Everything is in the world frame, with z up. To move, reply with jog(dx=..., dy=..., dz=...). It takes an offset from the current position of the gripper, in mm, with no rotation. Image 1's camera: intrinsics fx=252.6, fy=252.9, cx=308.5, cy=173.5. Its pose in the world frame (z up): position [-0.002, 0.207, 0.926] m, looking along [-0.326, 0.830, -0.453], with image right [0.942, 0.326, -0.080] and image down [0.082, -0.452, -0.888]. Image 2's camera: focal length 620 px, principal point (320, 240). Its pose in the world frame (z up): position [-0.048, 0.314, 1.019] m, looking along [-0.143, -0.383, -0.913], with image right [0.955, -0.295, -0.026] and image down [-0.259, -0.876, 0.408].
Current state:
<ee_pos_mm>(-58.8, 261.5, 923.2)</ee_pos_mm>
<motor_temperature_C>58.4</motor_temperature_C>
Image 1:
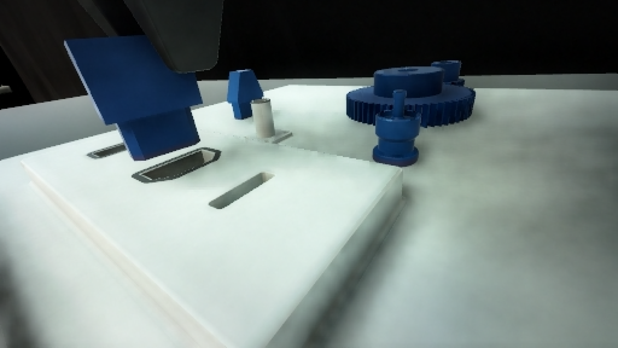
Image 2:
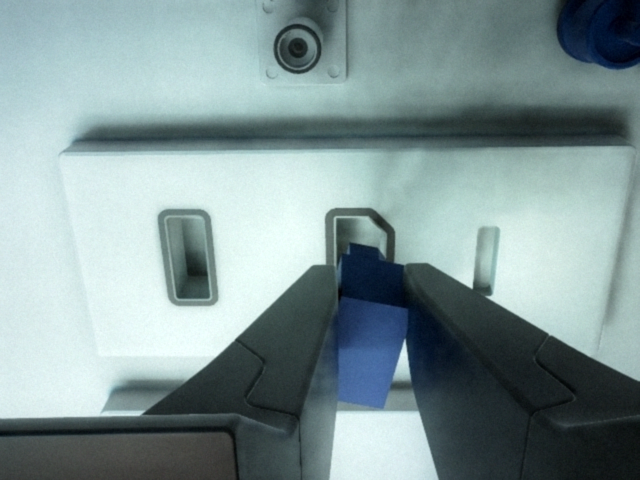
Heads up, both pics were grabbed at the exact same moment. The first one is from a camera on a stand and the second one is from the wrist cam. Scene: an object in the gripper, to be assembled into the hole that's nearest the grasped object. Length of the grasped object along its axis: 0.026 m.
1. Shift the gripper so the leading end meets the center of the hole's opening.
jog(dx=0.9, dy=2.4, dz=-5.5)

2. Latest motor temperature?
58.4 C
